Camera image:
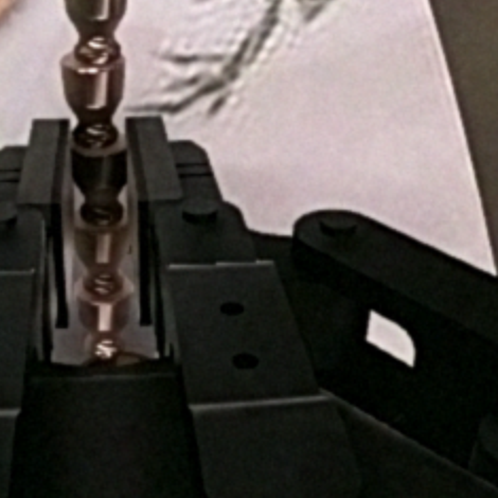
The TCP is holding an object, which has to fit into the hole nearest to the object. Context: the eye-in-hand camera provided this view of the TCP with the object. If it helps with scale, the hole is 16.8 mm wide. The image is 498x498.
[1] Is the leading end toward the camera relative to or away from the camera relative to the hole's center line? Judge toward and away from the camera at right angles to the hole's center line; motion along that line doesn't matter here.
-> away

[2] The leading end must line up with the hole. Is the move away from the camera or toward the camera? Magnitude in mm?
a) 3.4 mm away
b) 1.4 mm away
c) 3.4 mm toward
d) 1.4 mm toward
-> c

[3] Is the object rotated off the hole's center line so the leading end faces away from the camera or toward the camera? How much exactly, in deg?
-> away, 3°

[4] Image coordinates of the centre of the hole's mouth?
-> (119, 378)

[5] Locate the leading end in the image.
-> (105, 348)

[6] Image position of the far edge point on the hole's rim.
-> (117, 355)

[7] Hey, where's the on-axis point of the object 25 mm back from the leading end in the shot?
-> (101, 247)

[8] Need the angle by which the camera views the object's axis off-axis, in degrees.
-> 52°

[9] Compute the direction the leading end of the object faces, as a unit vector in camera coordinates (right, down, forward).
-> [0.02, 0.94, 0.34]

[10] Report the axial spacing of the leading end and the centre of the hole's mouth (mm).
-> 5.5 mm

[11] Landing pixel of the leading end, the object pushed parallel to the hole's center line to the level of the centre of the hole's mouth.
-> (106, 369)
